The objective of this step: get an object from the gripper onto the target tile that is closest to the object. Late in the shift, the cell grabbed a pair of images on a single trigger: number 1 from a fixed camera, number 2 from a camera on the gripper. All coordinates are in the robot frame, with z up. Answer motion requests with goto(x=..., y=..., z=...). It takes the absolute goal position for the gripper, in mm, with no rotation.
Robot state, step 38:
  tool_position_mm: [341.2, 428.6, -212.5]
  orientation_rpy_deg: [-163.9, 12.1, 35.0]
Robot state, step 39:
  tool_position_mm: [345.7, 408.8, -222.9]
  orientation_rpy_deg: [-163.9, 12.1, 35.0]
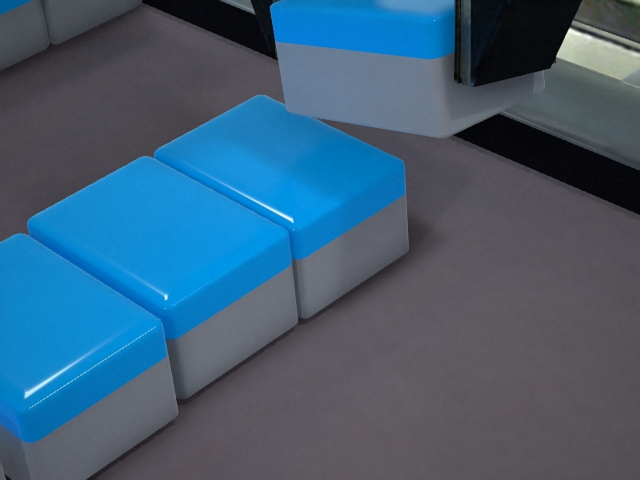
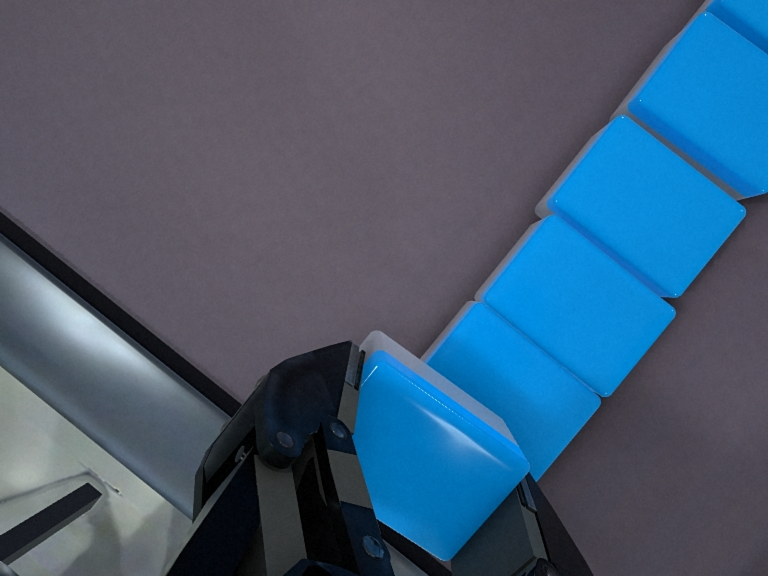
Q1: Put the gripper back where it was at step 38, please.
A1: goto(x=341.2, y=428.6, z=-212.5)

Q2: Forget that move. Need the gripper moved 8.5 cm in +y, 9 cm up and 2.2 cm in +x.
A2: goto(x=367.7, y=493.8, z=-132.9)

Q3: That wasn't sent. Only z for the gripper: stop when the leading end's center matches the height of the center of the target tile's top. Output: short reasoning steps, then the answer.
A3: Now at [345.7, 408.8, -222.9]
Move by [0.0, 0.0, -10.0]
x: 345.7 + 0.0 = 345.7
y: 408.8 + 0.0 = 408.8
z: -222.9 - 10.0 = -232.9
Answer: goto(x=345.7, y=408.8, z=-232.9)

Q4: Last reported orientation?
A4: [-163.9, 12.1, 35.0]
